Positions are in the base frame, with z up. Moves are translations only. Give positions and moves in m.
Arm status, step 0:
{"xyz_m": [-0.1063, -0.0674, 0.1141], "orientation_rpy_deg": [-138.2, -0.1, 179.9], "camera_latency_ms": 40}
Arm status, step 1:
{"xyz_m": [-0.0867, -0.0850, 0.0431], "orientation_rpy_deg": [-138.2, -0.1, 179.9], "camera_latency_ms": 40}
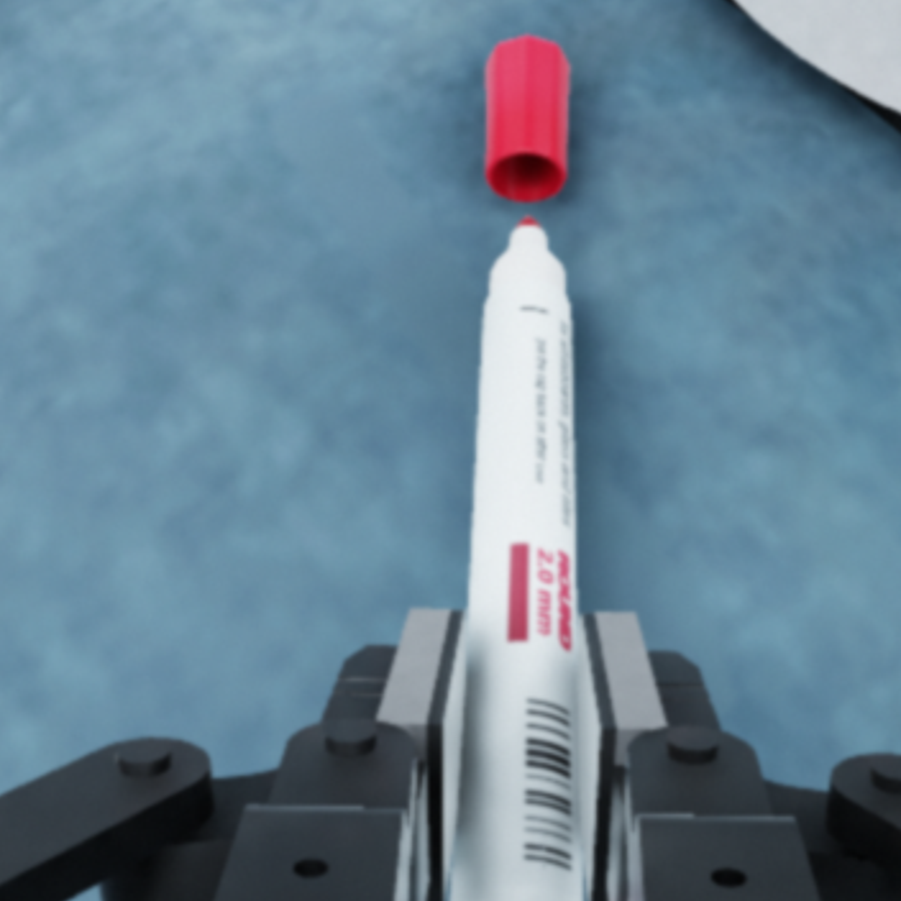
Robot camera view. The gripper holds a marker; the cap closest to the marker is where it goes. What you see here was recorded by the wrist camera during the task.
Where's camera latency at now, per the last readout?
40 ms
